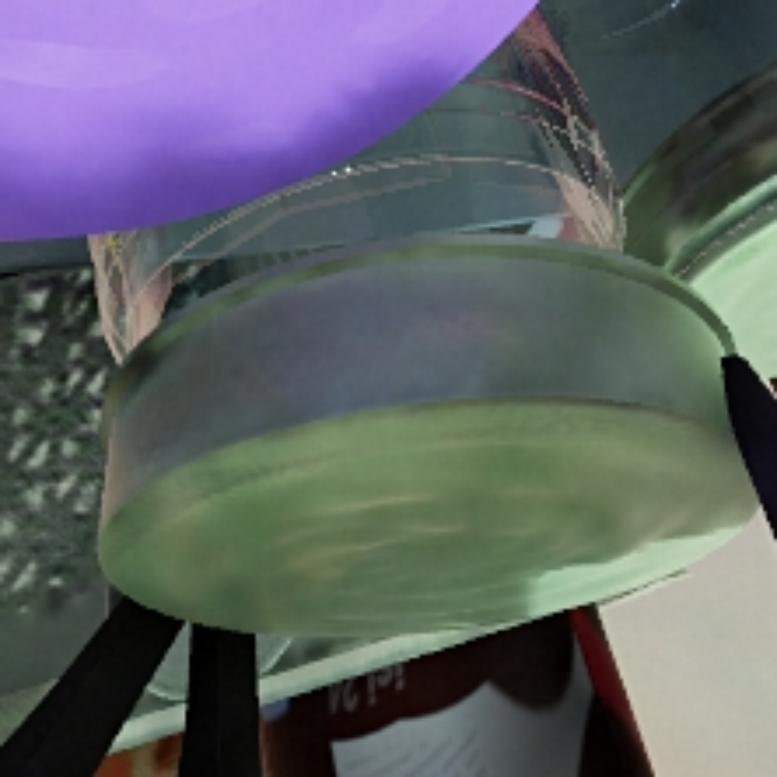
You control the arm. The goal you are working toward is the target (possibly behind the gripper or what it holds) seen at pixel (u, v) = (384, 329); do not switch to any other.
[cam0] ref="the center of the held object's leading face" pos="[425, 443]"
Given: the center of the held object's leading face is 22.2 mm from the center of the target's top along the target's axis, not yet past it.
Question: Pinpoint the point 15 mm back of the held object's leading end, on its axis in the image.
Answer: [436, 533]
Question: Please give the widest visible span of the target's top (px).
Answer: 527 px
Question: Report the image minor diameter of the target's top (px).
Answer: 237 px
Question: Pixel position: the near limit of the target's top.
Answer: [340, 173]
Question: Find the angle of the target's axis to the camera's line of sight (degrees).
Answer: 64 degrees
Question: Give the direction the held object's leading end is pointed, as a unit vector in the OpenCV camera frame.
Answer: [-0.10, -0.80, 0.59]
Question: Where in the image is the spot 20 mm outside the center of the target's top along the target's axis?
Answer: [413, 434]
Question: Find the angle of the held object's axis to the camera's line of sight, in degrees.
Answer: 64 degrees
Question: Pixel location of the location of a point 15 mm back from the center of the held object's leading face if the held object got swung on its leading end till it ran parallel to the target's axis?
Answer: [451, 535]
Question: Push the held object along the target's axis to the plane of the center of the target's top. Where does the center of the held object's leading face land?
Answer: [393, 325]
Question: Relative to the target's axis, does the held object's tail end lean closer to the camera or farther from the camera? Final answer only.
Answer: closer
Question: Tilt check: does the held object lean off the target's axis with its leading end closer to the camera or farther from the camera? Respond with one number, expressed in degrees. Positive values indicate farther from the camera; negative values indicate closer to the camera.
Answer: 11
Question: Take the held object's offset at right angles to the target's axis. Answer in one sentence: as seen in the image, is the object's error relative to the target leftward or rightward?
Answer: Its error is rightward.
